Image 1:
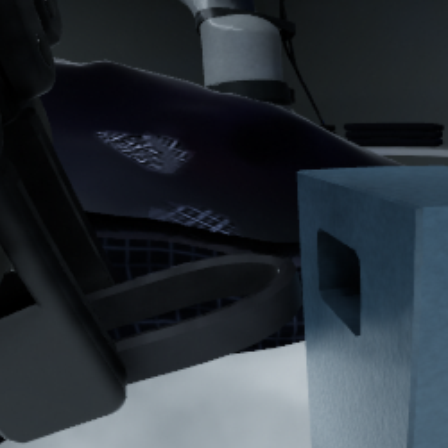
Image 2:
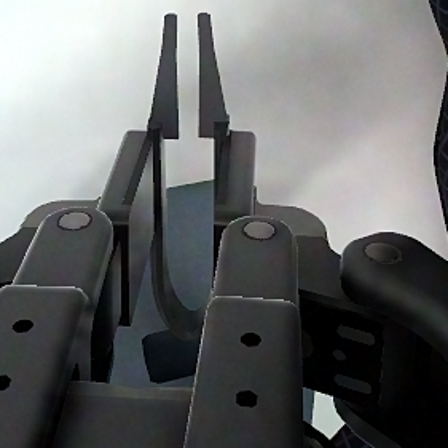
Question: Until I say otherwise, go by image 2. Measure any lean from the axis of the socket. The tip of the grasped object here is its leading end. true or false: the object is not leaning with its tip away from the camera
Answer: true

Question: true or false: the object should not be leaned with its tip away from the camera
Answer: false

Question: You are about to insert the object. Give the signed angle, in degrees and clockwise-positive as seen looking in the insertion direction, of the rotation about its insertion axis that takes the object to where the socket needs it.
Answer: -20°

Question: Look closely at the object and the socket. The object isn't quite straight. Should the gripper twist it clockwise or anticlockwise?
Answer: anticlockwise
